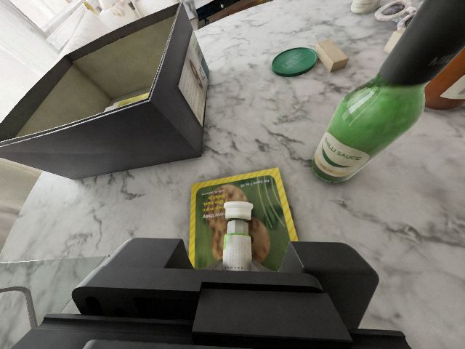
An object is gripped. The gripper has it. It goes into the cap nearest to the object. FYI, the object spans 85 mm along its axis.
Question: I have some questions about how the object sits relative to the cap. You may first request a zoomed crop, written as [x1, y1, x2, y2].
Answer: [180, 200, 280, 300]
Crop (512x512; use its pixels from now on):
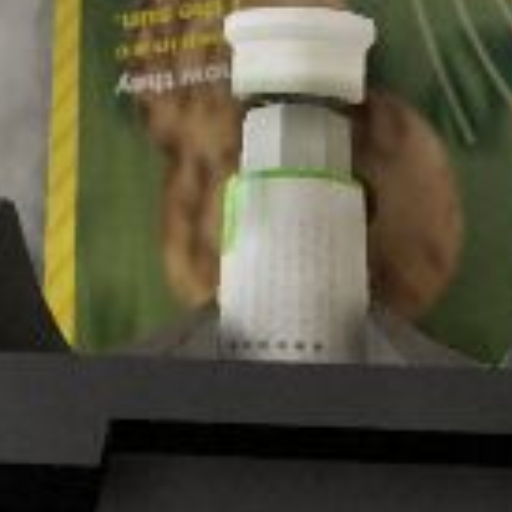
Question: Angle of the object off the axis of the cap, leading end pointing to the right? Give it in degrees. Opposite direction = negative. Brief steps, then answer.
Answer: Leading end at (295, 122)
30 mm back along its center line: (293, 273)
If it were straight, that would be at (291, 274)
The difference has a component of 1.8 px to the right
At about 4.97 px/mm, that's 1.8 / 4.97 = 0.4 mm
Its rear end leans asin(0.4 / 30) = 1° that way, so its leading end points to the left
Answer: -1
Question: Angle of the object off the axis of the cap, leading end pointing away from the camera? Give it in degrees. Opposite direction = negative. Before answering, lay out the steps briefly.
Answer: If it were straight, the object would be seen about 87° from end-on
It's seen about 71° from end-on
Its rear end leans 87 - 71 = 16° nearer to the camera, so its leading end points further from the camera
Answer: 16
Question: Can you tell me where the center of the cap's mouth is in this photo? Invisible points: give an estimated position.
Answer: (297, 99)
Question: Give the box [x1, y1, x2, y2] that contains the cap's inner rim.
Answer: [240, 92, 354, 104]
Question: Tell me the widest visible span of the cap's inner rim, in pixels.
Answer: 114 px
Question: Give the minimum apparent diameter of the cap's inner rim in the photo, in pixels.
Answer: 11 px
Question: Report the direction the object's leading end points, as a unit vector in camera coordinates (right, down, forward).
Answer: [0.04, -0.78, 0.62]
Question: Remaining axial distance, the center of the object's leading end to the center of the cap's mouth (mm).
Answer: 4.6 mm
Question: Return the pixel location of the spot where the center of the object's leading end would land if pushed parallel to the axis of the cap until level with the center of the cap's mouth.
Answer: (296, 100)
